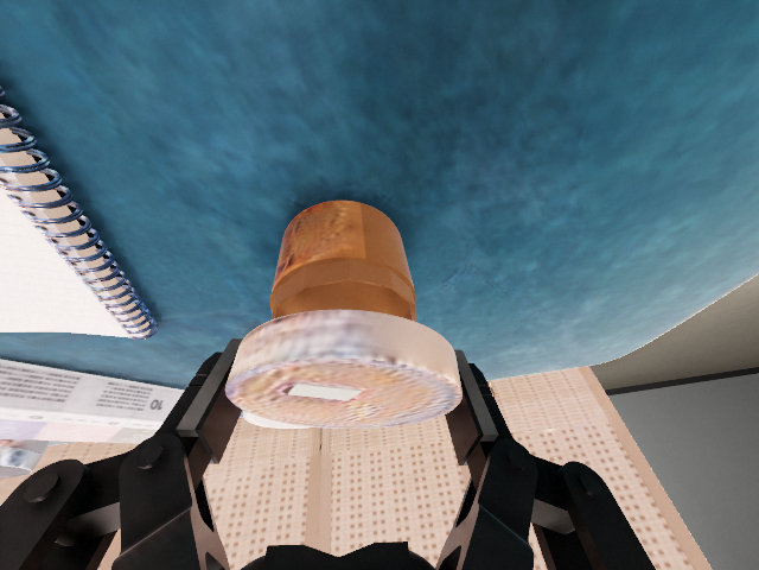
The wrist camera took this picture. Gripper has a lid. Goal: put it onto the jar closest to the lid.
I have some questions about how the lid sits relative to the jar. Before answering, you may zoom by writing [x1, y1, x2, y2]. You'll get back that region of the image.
[90, 50, 480, 440]
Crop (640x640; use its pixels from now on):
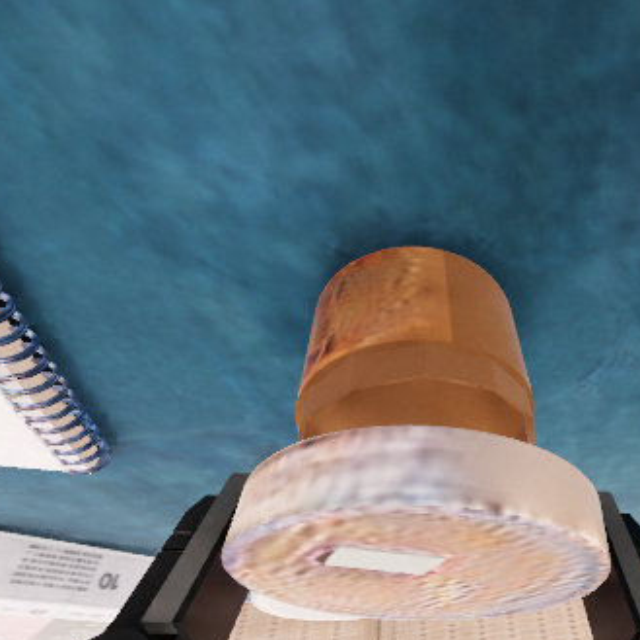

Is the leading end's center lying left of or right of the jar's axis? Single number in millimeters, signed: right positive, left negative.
1

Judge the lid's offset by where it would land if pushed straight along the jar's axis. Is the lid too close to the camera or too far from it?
Too close

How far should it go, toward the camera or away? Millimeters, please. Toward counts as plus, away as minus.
-16 mm

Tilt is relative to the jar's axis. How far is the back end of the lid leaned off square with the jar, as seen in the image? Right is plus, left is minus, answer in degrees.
-6°

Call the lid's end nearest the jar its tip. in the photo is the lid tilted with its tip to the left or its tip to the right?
right

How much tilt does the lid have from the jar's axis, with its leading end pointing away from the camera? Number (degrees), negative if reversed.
-1

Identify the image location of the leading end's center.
(427, 519)

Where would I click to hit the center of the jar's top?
(420, 454)

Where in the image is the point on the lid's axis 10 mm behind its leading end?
(424, 561)

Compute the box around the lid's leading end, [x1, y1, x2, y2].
[246, 422, 599, 570]

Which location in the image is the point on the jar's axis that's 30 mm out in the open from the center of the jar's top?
(423, 548)

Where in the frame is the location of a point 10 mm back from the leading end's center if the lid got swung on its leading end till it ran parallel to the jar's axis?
(428, 560)

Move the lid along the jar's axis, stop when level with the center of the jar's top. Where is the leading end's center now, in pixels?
(423, 425)
